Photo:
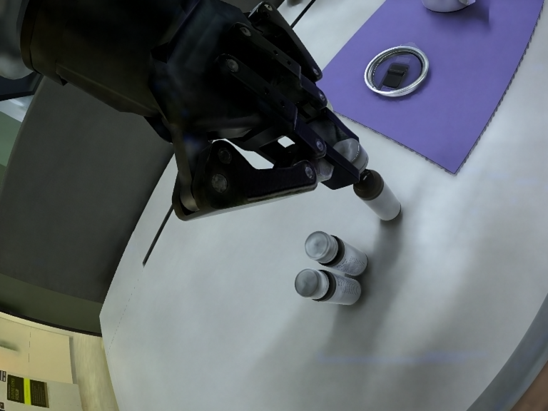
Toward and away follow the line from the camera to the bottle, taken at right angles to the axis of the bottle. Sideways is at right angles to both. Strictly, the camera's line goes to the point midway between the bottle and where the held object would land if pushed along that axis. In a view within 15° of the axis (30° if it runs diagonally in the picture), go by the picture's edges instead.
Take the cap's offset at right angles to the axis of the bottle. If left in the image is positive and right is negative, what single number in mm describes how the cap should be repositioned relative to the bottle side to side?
+2.9 mm

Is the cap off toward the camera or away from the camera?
toward the camera

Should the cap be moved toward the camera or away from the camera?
away from the camera
